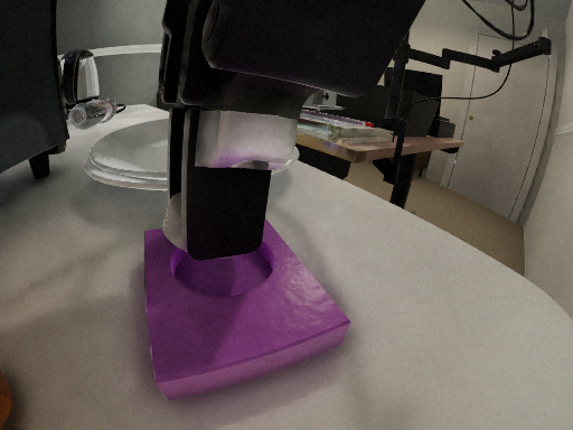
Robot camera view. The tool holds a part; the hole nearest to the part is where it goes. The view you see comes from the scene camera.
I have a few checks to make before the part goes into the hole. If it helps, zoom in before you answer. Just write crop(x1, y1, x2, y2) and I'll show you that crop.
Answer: crop(90, 150, 310, 370)
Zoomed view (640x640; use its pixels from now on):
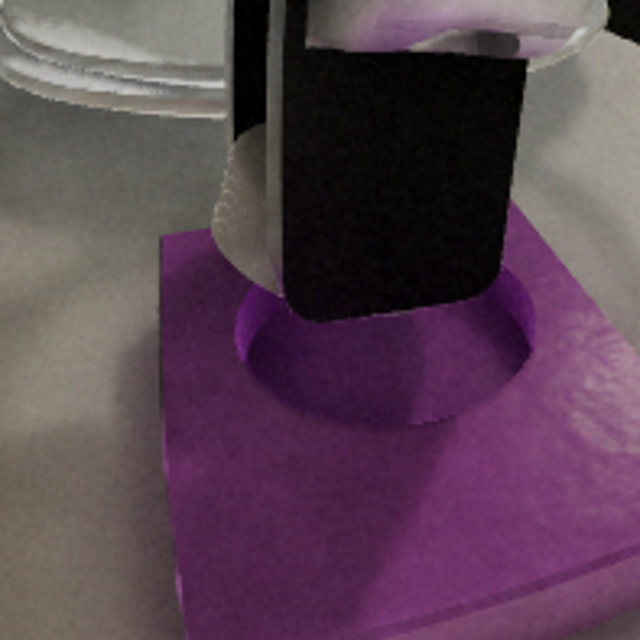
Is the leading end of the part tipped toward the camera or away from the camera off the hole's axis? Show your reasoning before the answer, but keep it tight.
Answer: If it were straight, the part would be seen about 57° from end-on
It's seen about 63° from end-on
Its rear end leans 63 - 57 = 6° away from the camera, so its leading end points toward the camera
=> toward
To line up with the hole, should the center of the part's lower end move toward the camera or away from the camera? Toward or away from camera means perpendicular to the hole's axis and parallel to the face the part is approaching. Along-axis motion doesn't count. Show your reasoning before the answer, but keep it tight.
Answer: Leading end at x=333, y=245, hole at x=385, y=314
Gap along the axis ≈ 4.7 mm
Pushed straight in, it lands at x=336, y=278
Its miss has a component of 39.0 px away from the camera
Scale that way ≈ 5.25 px/mm
Offset = 39.0 / 5.25 = 7.4 mm
=> toward
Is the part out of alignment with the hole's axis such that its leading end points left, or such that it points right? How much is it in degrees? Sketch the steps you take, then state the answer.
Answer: Leading end at x=333, y=245
10 mm back along its center line: x=353, y=166
If it were straight, that would be at x=327, y=167
The difference has a component of 25.6 px right
At about 8.99 px/mm, that's 25.6 / 8.99 = 2.8 mm
Its rear end leans asin(2.8 / 10) = 16° that way, so its leading end points left
=> 16° left
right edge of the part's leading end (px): x=450, y=268
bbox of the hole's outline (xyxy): [236, 232, 536, 426]
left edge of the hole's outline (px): x=235, y=323
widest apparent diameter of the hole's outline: 300 px
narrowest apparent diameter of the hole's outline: 194 px
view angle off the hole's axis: 51°
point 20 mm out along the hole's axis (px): x=379, y=151
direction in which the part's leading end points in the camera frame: [-0.34, 0.89, 0.30]
